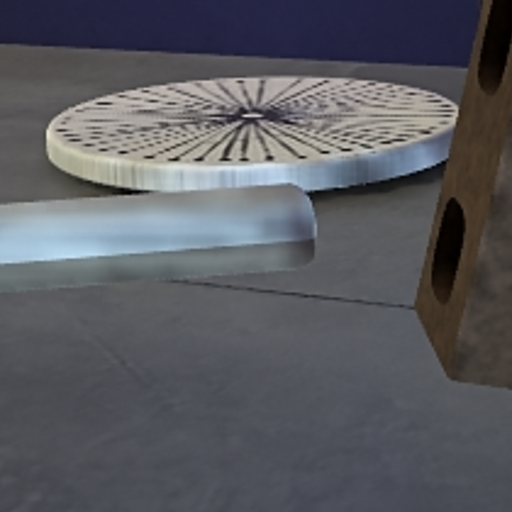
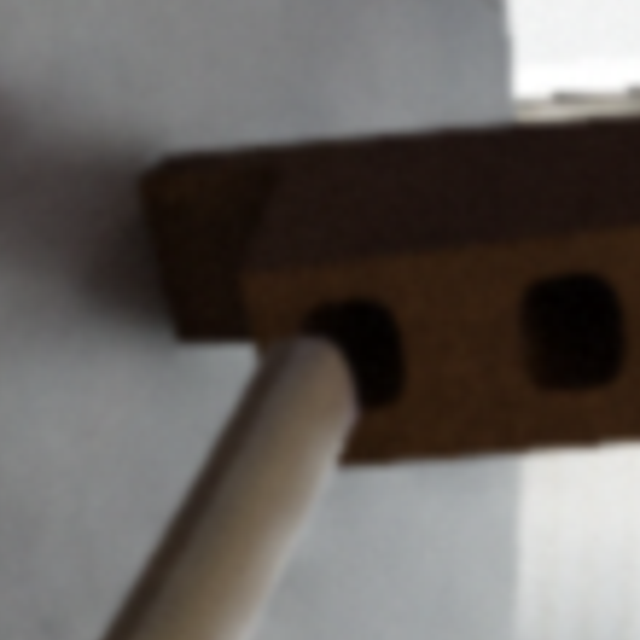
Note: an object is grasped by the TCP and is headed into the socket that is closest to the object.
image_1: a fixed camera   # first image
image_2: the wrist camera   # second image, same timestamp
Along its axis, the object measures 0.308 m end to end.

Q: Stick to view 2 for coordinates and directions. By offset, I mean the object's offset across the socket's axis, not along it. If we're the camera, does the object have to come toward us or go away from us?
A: away from us

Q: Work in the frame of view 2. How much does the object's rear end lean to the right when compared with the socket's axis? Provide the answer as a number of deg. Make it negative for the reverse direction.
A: -8

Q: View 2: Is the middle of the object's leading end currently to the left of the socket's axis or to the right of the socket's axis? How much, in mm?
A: Left, 3 mm

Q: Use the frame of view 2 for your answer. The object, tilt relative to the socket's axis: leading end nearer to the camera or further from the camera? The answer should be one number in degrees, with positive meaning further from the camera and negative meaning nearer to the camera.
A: -13

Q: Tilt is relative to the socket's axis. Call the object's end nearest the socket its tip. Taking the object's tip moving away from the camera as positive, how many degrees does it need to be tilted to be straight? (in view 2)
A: 13°

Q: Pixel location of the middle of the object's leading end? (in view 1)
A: (307, 224)

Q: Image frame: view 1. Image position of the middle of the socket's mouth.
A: (447, 251)

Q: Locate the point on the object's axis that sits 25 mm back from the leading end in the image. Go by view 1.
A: (93, 246)

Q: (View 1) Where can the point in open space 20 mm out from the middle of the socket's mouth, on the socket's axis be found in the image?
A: (275, 224)

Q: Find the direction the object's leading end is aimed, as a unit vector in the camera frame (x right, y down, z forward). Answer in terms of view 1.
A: [0.97, -0.13, 0.20]

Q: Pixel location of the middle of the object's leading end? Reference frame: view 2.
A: (314, 378)

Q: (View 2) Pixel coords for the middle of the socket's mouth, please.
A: (351, 356)

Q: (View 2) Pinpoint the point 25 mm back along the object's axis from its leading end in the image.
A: (218, 550)

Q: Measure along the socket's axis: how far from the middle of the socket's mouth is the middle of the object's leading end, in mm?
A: 16 mm

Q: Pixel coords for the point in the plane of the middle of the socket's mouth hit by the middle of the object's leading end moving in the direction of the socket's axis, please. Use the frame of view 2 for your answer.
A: (335, 310)

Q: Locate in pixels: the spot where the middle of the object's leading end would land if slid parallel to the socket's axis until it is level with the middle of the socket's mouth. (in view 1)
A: (437, 245)
